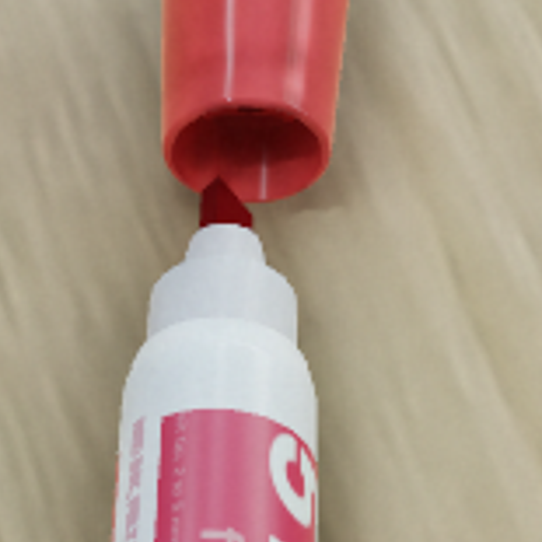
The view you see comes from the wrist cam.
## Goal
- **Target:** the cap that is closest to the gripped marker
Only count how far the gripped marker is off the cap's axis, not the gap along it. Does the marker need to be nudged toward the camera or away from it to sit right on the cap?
Toward it
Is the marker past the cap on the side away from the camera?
Yes
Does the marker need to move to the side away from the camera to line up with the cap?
No
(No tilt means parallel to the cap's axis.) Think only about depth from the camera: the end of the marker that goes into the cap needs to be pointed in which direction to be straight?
Toward the camera
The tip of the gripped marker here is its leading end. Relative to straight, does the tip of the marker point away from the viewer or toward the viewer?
away
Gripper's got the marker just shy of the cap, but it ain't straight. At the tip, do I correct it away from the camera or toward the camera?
Toward
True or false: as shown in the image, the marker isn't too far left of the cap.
False
